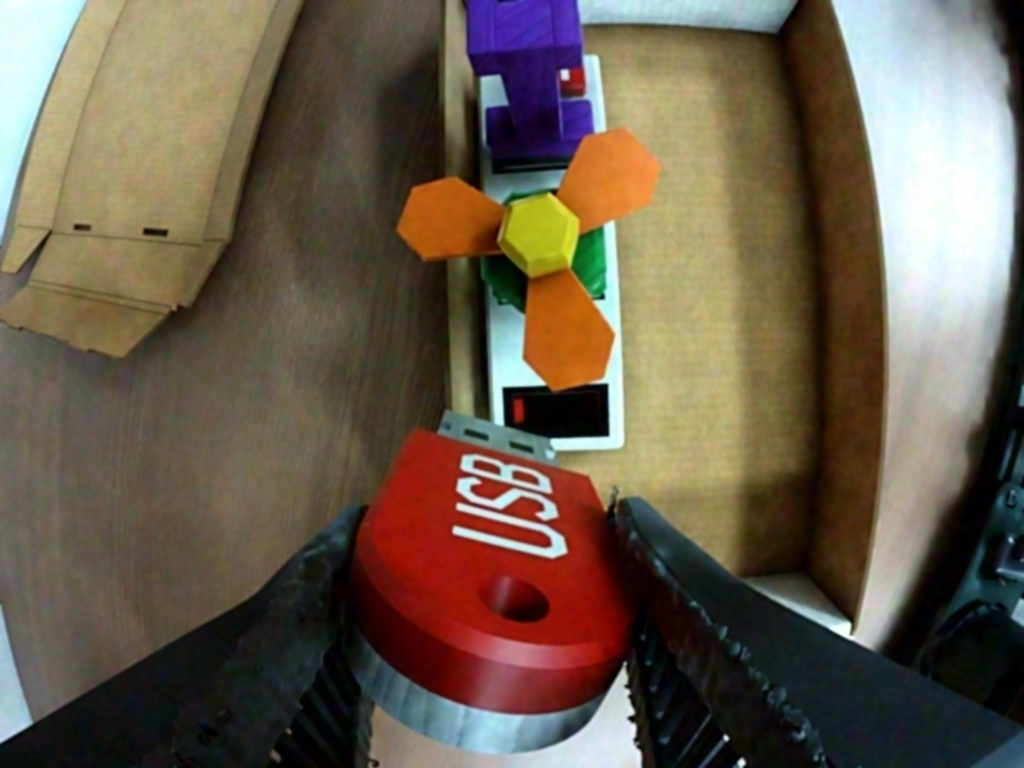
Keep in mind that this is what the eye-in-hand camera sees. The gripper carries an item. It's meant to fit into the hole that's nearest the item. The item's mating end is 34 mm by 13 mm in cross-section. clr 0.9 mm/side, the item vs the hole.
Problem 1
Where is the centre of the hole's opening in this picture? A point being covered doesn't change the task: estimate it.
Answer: [556, 412]

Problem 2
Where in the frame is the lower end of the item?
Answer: [492, 441]

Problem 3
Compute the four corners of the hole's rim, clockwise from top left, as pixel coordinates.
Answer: [506, 391], [604, 387], [605, 432], [508, 435]

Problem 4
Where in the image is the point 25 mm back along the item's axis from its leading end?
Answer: [492, 471]

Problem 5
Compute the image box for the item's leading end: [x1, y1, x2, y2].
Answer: [436, 408, 549, 473]

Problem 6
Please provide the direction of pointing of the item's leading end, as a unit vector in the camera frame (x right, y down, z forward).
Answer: [-0.03, -0.21, 0.98]

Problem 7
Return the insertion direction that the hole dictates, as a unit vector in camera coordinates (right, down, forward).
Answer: [0.12, -0.08, 0.99]

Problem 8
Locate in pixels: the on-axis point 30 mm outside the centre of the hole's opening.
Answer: [553, 423]

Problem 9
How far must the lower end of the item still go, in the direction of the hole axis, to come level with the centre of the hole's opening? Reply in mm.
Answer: Hard to tell when looking along the axis: probably 39 to 61 mm. A side view would settle it.

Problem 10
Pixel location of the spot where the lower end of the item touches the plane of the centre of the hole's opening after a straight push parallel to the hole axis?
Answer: [510, 419]

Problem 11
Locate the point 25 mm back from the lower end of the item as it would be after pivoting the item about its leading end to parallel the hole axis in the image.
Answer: [478, 459]

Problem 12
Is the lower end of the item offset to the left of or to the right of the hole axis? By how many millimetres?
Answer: 18.3 mm left

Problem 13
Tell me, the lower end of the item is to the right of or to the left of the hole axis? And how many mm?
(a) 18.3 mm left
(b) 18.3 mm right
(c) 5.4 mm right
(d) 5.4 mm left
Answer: a

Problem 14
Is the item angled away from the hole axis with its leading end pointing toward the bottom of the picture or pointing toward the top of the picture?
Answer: Up

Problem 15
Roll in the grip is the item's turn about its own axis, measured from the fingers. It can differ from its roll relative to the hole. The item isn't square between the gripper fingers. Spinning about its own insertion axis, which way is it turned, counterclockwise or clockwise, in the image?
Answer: clockwise

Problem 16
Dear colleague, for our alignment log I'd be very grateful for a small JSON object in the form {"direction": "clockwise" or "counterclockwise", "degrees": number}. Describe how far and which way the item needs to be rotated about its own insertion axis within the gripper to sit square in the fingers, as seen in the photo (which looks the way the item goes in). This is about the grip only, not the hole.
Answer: {"direction": "counterclockwise", "degrees": 18}

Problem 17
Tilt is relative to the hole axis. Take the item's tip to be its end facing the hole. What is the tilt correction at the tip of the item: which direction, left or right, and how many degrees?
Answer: Right, 8°

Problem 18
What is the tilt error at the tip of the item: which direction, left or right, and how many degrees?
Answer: Left, 8°

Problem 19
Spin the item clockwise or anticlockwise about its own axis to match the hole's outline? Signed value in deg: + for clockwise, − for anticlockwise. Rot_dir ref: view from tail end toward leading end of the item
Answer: -20

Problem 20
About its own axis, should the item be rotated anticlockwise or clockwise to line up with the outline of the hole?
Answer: Anticlockwise

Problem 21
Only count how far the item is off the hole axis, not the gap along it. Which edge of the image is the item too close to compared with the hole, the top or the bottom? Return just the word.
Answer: bottom

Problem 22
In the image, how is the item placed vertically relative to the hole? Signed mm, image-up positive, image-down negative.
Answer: -3.2 mm
